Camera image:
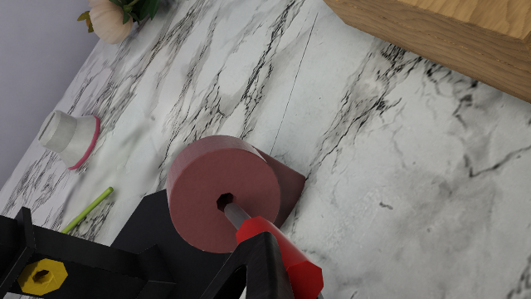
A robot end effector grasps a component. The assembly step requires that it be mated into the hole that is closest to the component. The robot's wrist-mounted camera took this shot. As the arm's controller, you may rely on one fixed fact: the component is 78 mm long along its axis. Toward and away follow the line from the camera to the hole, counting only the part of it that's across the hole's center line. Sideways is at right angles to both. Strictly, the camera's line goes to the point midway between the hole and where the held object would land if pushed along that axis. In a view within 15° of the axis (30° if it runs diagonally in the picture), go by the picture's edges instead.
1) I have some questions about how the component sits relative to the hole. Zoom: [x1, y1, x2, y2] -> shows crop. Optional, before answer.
[180, 160, 280, 260]
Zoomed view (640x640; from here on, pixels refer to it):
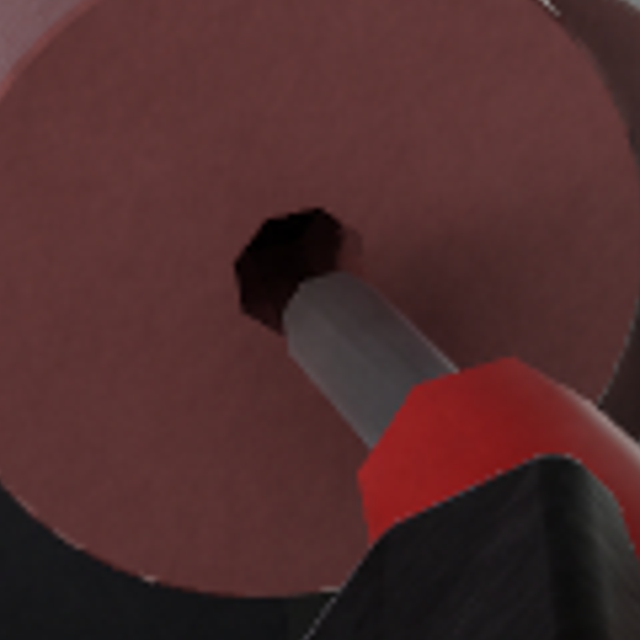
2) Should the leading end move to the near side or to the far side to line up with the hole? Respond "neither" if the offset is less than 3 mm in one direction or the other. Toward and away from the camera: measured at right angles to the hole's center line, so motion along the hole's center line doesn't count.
neither
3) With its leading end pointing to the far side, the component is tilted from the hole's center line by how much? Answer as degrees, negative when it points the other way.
+2
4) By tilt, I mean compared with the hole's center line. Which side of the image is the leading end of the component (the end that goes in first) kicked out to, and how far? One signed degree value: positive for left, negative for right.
7°
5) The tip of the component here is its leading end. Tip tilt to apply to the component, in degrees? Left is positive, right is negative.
-7°
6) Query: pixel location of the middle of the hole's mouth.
x=302, y=273
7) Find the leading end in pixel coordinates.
x=313, y=299
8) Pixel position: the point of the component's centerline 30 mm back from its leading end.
x=448, y=446
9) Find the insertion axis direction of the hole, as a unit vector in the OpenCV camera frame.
[-0.26, -0.27, 0.93]
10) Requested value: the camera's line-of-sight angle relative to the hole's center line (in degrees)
25°
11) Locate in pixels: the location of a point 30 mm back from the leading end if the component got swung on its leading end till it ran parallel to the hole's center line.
x=403, y=489
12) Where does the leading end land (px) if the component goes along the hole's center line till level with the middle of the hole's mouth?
x=298, y=267
